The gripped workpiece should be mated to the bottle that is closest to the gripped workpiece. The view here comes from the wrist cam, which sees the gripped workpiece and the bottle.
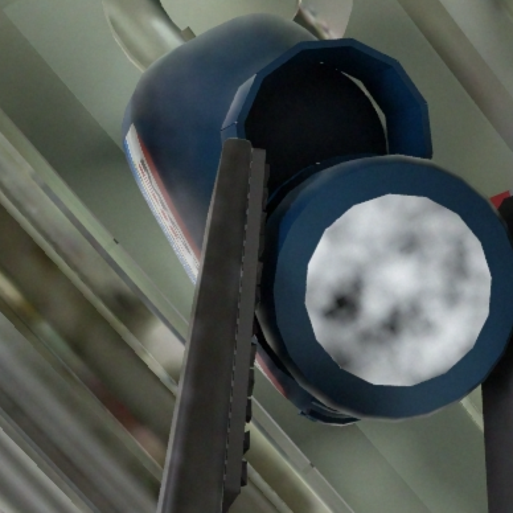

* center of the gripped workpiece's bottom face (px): (361, 275)
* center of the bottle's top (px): (337, 139)
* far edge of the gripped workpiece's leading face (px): (476, 281)
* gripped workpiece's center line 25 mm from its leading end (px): (399, 290)
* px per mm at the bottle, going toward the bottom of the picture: 5.7
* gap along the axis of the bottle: 4.4 mm
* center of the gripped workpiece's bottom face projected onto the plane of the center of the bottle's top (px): (354, 273)
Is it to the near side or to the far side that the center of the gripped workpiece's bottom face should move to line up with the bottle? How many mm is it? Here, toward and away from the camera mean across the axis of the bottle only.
near side, 4.6 mm
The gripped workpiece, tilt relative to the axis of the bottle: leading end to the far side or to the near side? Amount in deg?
far side, 3 degrees
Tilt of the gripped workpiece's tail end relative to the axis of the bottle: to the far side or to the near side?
near side
